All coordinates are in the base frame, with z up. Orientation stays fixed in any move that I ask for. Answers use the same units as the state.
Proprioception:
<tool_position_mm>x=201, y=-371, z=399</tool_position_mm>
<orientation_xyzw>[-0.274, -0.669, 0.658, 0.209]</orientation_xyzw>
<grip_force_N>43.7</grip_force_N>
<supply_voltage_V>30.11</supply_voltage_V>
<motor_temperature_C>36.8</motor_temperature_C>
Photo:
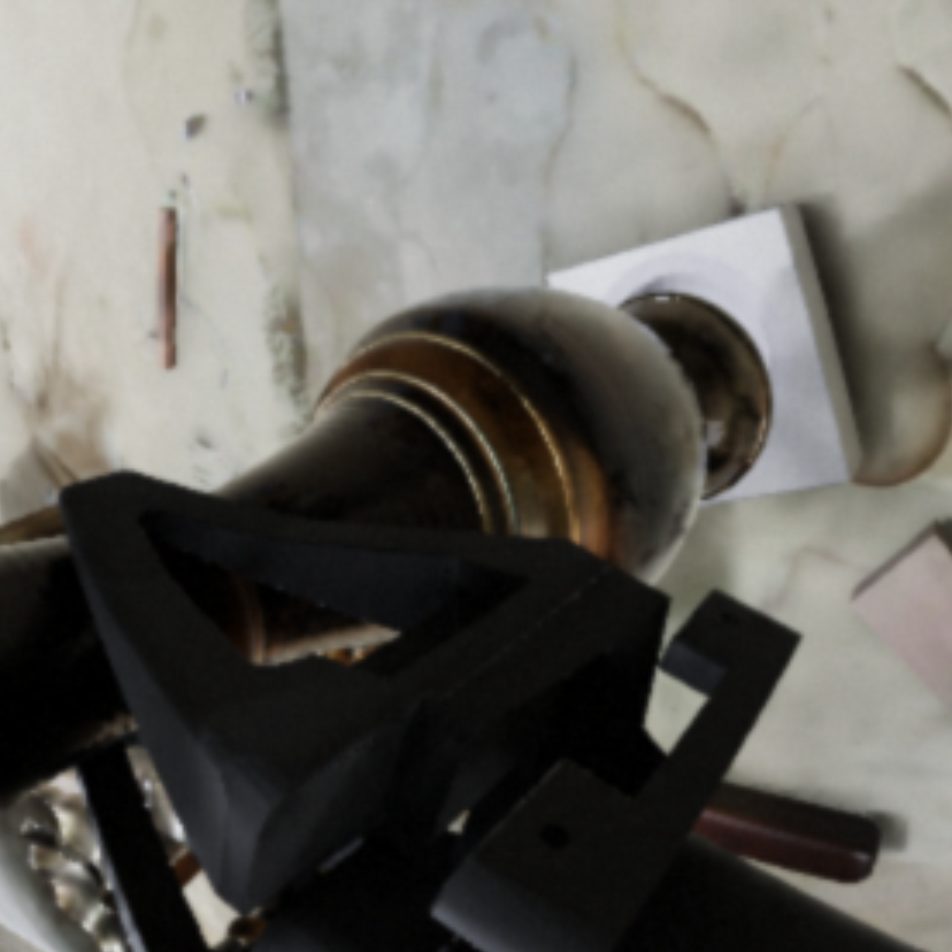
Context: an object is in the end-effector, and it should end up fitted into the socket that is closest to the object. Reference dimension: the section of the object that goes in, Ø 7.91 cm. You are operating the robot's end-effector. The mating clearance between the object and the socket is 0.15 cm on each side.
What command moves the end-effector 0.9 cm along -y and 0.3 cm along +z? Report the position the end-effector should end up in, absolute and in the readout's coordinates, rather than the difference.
x=201, y=-380, z=402
